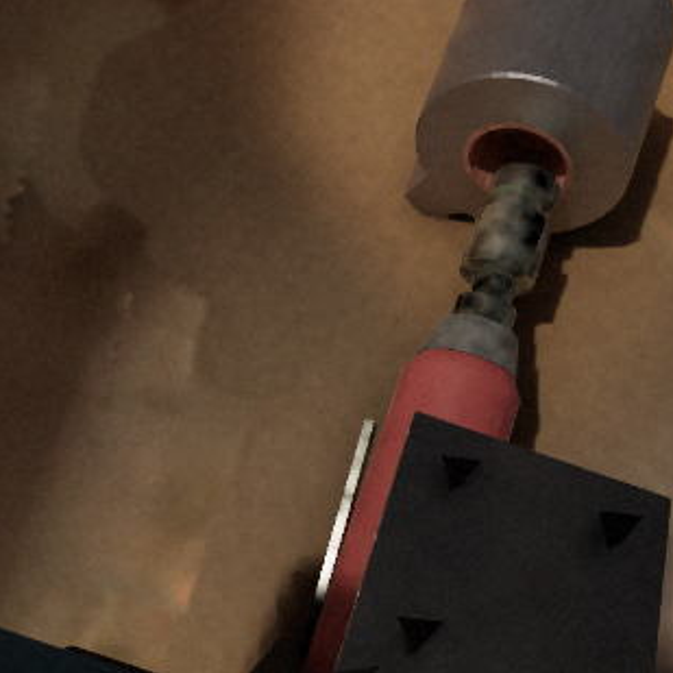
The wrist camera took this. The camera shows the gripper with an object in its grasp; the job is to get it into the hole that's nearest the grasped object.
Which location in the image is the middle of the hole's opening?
(516, 166)
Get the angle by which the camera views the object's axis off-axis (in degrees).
58
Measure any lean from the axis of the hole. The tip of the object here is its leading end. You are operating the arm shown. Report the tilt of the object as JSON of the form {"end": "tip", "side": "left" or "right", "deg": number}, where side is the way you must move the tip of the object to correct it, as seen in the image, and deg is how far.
{"end": "tip", "side": "right", "deg": 2}
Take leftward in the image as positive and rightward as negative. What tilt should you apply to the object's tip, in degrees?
-2°
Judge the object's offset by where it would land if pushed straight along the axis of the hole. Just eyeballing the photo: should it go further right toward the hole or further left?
It should go further left.
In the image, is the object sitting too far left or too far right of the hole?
Right
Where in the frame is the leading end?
(527, 180)
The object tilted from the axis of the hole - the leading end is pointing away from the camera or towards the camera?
towards
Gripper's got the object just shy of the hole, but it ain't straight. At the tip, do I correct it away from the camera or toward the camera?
Away
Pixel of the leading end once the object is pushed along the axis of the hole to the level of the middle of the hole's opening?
(530, 173)
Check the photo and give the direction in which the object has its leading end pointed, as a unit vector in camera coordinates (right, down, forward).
[0.32, -0.95, 0.05]
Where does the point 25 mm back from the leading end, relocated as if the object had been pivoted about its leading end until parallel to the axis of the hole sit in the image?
(492, 278)
